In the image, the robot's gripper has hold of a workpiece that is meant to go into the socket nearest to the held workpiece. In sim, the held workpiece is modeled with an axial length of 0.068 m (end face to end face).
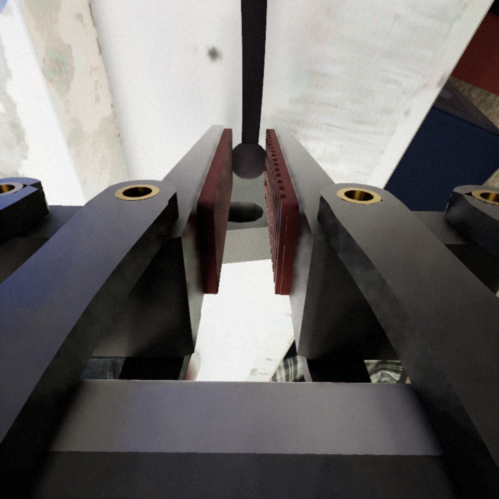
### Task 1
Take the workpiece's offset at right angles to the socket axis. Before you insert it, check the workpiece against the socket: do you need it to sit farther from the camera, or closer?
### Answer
Closer

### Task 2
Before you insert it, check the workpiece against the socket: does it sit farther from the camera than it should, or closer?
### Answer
Farther

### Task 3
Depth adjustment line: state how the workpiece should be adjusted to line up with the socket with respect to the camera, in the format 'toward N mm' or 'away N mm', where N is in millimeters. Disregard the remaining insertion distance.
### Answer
toward 3.1 mm

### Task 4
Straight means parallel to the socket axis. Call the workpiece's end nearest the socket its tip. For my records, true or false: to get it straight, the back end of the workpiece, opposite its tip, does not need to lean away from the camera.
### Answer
True

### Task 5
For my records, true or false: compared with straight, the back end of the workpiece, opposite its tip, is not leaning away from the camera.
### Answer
False

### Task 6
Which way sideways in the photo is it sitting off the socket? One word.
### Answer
right
